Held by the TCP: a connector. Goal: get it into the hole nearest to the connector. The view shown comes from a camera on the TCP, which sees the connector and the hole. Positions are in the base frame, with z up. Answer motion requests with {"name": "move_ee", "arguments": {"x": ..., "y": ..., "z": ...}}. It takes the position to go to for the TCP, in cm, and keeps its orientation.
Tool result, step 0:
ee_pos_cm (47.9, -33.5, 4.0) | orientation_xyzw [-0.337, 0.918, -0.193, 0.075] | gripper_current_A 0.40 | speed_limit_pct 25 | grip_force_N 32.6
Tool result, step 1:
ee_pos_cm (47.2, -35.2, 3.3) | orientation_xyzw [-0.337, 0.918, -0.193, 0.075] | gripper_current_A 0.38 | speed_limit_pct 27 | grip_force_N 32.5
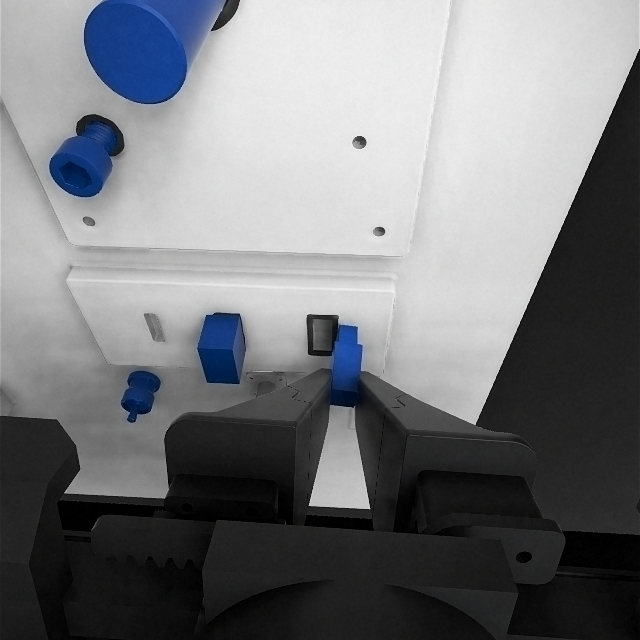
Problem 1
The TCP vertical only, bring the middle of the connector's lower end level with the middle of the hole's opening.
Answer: {"name": "move_ee", "arguments": {"x": 47.2, "y": -35.2, "z": 3.1}}

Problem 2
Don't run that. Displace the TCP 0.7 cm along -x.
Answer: {"name": "move_ee", "arguments": {"x": 46.5, "y": -35.2, "z": 3.3}}

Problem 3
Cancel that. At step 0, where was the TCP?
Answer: (47.9, -33.5, 4.0)
